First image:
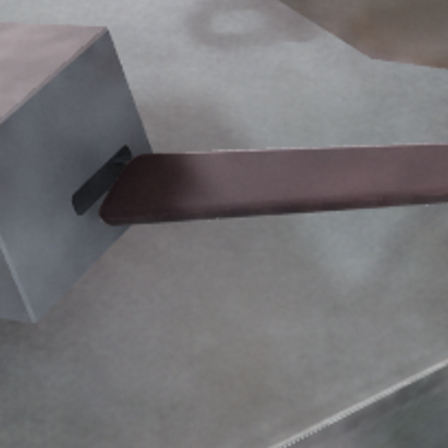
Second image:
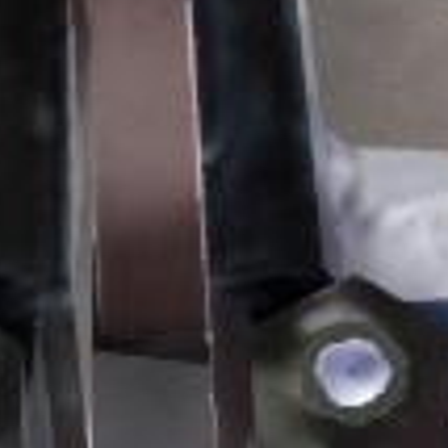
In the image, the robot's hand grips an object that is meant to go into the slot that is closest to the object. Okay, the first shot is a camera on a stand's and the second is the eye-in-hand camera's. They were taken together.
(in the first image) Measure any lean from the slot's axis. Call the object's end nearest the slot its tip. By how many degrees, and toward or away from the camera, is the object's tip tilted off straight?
3 degrees, away from the camera.

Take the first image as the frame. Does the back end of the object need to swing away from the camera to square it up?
Yes

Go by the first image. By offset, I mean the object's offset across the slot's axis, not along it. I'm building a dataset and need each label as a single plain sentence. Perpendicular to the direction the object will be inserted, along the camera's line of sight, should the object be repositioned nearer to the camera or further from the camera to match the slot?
It should be repositioned further from the camera.

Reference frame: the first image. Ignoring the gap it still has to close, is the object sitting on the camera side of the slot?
Yes

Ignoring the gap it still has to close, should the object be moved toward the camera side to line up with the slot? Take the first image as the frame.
No

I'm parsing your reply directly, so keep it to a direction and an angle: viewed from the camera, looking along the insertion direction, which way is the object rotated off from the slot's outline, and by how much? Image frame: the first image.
counterclockwise 12°

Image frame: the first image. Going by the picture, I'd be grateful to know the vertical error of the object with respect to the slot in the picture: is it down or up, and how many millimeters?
Down, 1.3 mm

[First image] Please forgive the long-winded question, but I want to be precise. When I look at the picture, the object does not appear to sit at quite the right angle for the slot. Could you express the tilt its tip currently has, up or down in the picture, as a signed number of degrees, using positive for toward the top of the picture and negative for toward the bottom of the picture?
-7°

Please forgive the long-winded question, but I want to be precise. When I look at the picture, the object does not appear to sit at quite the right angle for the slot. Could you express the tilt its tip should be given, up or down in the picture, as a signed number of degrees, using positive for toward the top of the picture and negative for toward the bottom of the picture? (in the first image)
+7°
